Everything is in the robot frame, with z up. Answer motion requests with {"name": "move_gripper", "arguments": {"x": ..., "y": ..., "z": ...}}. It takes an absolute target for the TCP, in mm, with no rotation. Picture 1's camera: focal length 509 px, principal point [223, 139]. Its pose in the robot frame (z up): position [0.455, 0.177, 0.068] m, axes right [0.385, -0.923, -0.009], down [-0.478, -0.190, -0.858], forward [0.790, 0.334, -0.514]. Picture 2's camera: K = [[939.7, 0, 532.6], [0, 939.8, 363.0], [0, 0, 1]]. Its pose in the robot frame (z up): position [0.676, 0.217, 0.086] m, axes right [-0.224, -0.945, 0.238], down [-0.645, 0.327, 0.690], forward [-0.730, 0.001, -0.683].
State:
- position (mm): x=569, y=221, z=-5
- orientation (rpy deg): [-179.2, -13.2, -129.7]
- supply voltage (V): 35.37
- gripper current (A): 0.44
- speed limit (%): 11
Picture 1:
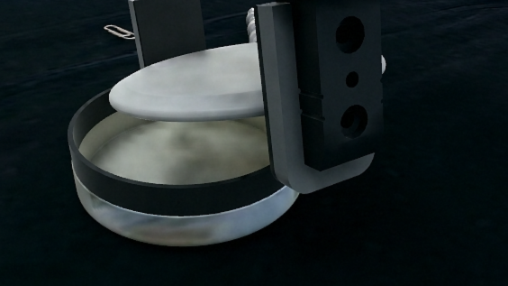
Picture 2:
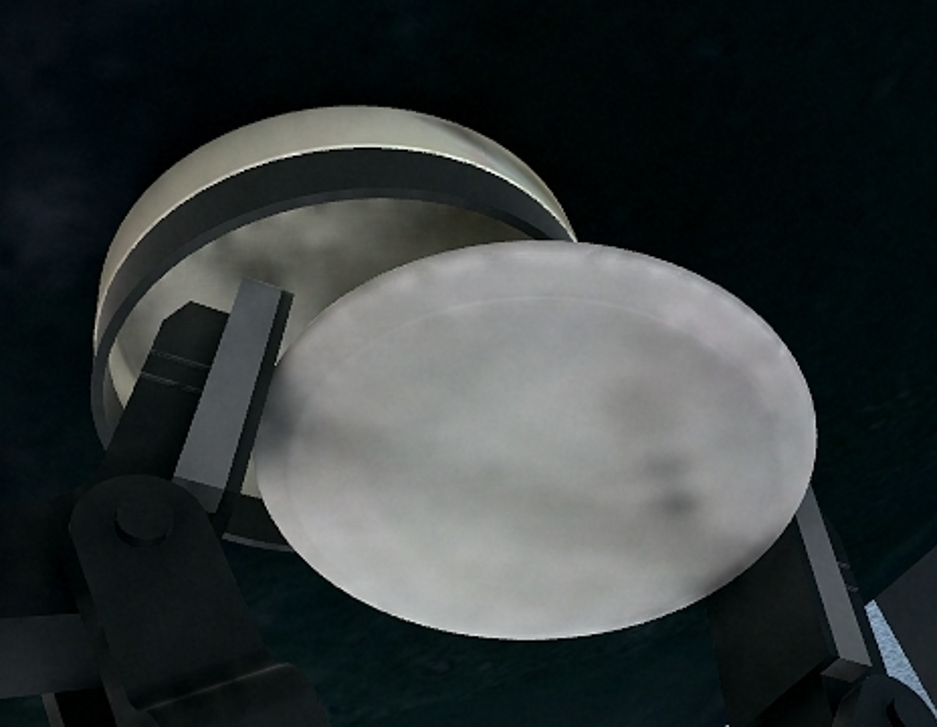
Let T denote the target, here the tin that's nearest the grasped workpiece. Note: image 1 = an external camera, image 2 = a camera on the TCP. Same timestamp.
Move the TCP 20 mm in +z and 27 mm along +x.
{"name": "move_gripper", "arguments": {"x": 596, "y": 221, "z": 15}}
